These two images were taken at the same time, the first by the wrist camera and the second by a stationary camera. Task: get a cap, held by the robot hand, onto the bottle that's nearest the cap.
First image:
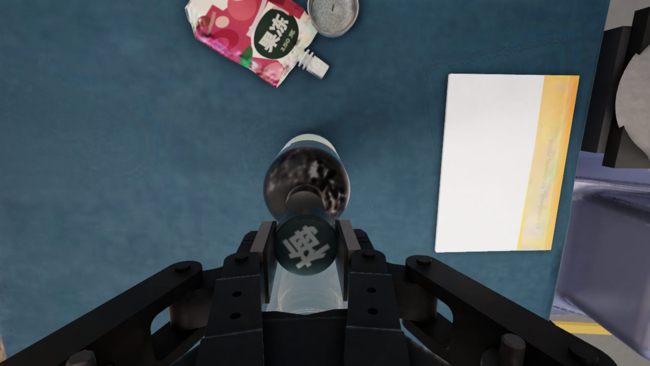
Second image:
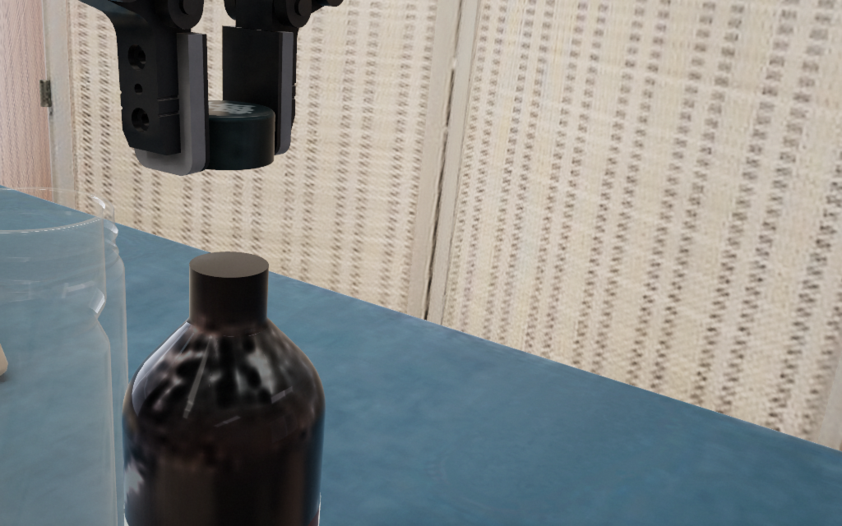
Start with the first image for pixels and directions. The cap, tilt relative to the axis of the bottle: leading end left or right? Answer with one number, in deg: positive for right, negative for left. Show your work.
Leading end at (306, 234)
10 mm back along its center line: (306, 242)
If it were straight, that would be at (305, 242)
The difference has a component of 0.4 px right
At about 2.15 px/mm, that's 0.4 / 2.15 = 0.2 mm
Its rear end leans asin(0.2 / 10) = 1° that way, so its leading end points left
So: -1

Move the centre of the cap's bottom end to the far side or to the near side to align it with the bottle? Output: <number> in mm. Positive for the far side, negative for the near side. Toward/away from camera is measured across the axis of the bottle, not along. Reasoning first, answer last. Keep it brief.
The first image: leading end at (306, 234), bottle at (304, 210)
The second image: leading end at (222, 158), bottle at (229, 264)
Let g be the gap along the axis, d the offset away from the first image's camera, and s the offset to the right in the first image
s ≈ 1.8 mm
In the first image it looks 11.7 mm out along the axis: 0.31 g + 0.95 d - 0.01 s = 11.7
In the second image it looks 31.2 mm out along the axis: 0.94 g + 0.25 d - 0.23 s = 31.2
Solving: g = 33.2 mm, d = 1.5 mm
So: -1.5

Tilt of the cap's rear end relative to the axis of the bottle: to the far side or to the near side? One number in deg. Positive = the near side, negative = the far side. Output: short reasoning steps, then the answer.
If it were straight, the cap would be seen about 22° from end-on
It's seen about 22° from end-on
Its rear end leans 22 - 22 = 0°
So: 0

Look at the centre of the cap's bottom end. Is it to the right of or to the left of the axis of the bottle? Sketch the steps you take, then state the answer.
Leading end at (306, 234), bottle at (304, 210)
Gap along the axis ≈ 33.2 mm
Pushed straight on, it lands at (307, 213)
Its miss has a component of 3.0 px right
Scale that way ≈ 1.68 px/mm
Offset = 3.0 / 1.68 = 1.8 mm
So: Right
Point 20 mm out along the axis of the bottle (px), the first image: (303, 222)
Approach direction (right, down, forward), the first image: [-0.04, -0.23, 0.97]
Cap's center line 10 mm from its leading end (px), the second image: (222, 124)
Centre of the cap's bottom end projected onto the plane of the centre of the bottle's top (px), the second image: (221, 264)

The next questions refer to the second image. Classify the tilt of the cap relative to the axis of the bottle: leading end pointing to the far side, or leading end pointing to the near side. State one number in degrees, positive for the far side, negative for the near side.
1
